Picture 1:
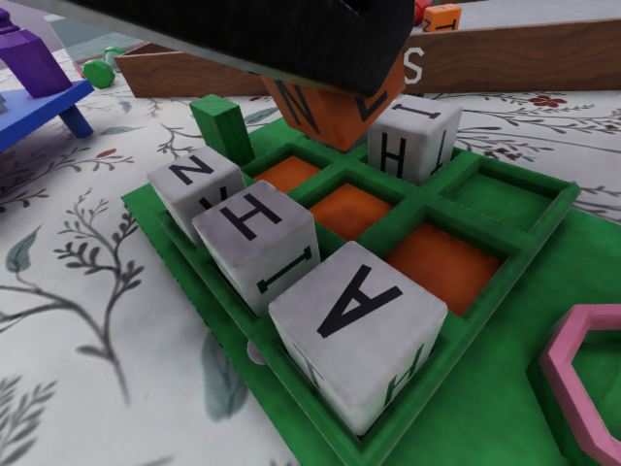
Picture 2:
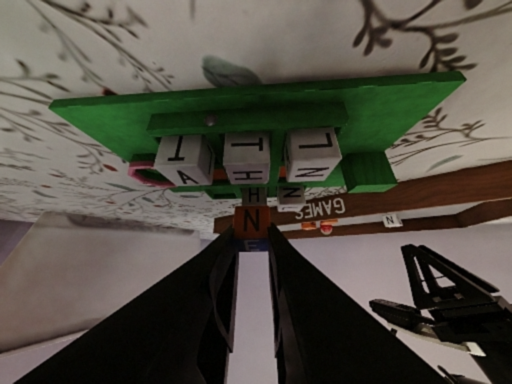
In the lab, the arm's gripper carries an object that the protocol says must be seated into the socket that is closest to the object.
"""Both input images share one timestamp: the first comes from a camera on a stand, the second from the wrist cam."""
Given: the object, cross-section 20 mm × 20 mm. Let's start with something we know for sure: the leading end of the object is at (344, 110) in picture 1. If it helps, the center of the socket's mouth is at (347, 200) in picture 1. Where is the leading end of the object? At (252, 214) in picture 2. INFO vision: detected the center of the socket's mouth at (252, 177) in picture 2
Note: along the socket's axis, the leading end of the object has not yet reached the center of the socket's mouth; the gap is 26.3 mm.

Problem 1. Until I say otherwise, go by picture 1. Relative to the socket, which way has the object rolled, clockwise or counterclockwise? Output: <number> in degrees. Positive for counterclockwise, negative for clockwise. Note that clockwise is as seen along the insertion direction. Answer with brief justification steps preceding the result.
Across its leading end, its midline runs from (314, 140) to (372, 80)
Matched to the socket, that would run from (315, 141) to (371, 80)
So it's rolled about 2° clockwise
=> -2

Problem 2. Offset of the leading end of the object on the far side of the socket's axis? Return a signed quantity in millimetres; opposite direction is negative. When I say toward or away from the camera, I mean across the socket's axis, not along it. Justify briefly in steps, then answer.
Picture 1: leading end at (344, 110), socket at (347, 200)
Picture 2: leading end at (252, 214), socket at (252, 177)
Let g be the gap along the axis, d the offset away from picture 1's camera, and s the offset to the right in picture 1
s ≈ 0.2 mm
In picture 1 it looks 20.3 mm out along the axis: 0.77 g + 0.64 d = 20.3
In picture 2 it looks 0.0 mm across the axis (right is positive): 0.76 d - 0.65 s = 0.0
Solving: g = 26.2 mm, d = 0.2 mm
=> 0.2

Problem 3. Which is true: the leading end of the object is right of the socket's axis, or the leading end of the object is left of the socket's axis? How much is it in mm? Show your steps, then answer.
Leading end at (344, 110), socket at (347, 200)
Gap along the axis ≈ 26.3 mm
Pushed straight in, it lands at (348, 199)
Its miss has a component of 0.6 px right
Scale that way ≈ 3.46 px/mm
Offset = 0.6 / 3.46 = 0.2 mm
=> 0.2 mm right

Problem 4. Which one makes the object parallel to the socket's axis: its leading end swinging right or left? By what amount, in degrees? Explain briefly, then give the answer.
Leading end at (344, 110)
10 mm back along its center line: (329, 68)
If it were straight, that would be at (341, 60)
The difference has a component of 12.2 px left
At about 5.07 px/mm, that's 12.2 / 5.07 = 2.4 mm
Its back end leans asin(2.4 / 10) = 14° that way, so its leading end points right
=> 14 degrees left

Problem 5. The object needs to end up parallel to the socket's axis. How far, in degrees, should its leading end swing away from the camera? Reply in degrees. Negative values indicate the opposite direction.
-13

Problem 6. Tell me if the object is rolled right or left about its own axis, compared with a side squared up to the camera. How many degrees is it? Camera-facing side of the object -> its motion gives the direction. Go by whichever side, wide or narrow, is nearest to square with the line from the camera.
35 degrees right
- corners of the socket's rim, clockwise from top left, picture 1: (292, 203), (346, 168), (406, 196), (350, 242)
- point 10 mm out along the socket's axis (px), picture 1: (346, 171)
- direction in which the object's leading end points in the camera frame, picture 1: [0.38, 0.47, 0.80]
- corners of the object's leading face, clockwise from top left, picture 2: (234, 205), (269, 204), (268, 222), (238, 222)
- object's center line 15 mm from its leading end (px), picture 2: (252, 236)
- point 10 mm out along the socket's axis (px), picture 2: (252, 190)
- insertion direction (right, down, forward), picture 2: [-0.01, -0.92, 0.38]
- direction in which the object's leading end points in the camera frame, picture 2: [0.00, -0.74, 0.67]
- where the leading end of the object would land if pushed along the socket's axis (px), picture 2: (252, 177)
